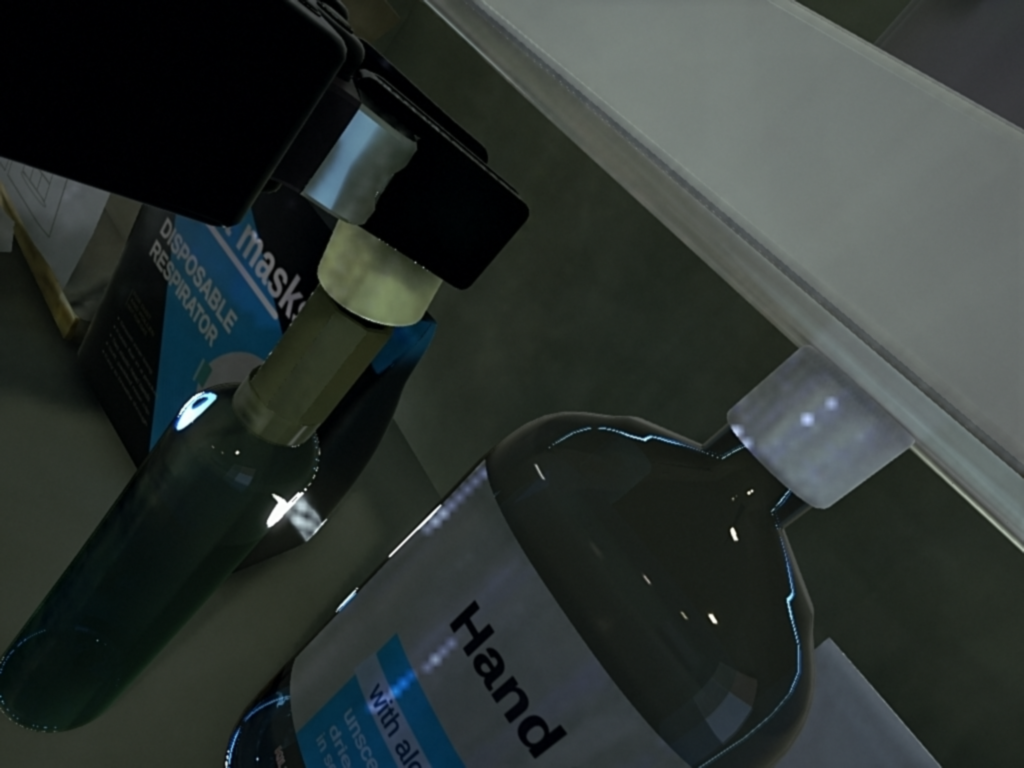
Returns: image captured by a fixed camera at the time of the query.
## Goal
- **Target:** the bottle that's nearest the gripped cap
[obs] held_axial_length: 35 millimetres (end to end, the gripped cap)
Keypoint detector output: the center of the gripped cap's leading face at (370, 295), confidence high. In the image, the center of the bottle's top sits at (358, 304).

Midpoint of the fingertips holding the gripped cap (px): (476, 216)
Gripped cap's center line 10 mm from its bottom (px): (387, 258)
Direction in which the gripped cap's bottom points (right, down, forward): [-0.49, 0.75, 0.45]
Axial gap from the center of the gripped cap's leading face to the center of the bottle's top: 4.1 mm
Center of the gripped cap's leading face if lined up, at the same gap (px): (368, 290)
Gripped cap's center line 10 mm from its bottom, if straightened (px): (395, 261)
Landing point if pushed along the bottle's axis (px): (360, 308)
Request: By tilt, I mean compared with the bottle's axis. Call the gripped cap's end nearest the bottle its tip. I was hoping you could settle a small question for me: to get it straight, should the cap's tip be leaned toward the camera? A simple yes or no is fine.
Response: Yes
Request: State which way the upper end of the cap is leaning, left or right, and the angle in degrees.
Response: Left, 10.2 degrees
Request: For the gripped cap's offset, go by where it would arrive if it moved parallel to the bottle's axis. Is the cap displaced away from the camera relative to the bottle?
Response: No
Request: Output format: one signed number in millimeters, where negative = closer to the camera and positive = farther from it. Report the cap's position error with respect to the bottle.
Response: -1.5
